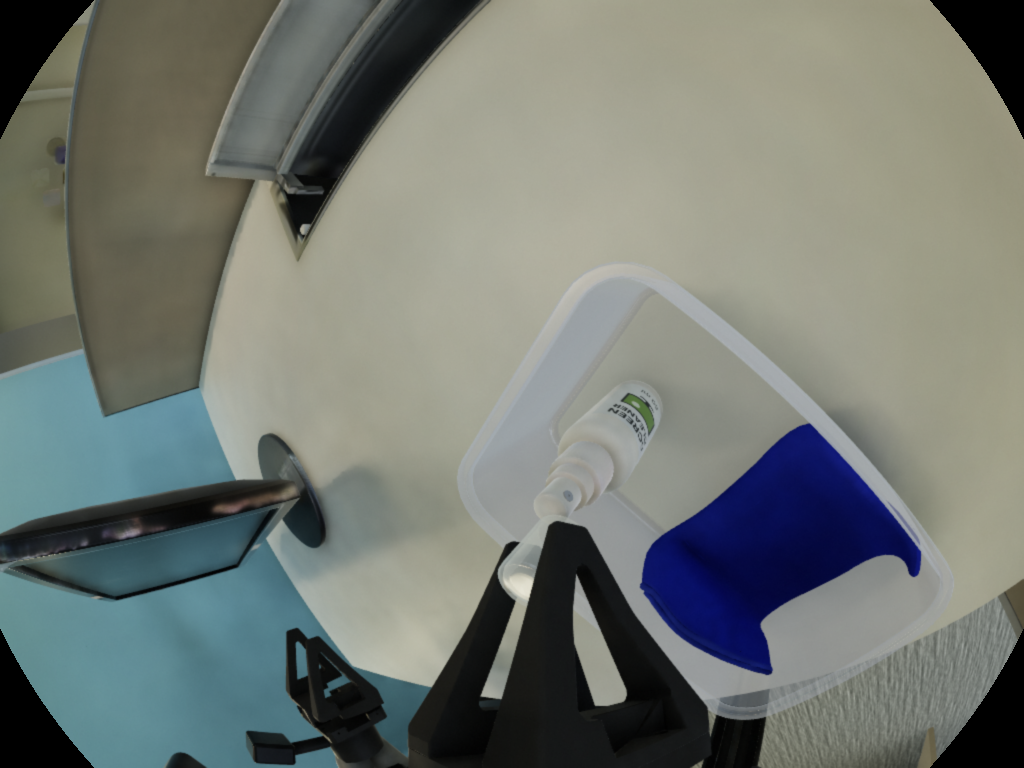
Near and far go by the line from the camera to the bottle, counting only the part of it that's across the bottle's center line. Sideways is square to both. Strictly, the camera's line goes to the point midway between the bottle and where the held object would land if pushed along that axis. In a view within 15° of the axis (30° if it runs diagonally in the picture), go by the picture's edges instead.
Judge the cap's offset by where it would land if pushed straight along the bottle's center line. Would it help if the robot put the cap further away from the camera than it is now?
No
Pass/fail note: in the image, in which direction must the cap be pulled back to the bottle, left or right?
Left
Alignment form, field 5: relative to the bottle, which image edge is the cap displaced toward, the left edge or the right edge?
Right edge
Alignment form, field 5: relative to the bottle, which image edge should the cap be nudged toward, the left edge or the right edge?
Left edge
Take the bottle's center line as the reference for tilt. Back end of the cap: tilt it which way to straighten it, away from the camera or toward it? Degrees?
Toward the camera, 3.6°
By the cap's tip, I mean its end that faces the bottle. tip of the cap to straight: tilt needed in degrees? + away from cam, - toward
+3.6°
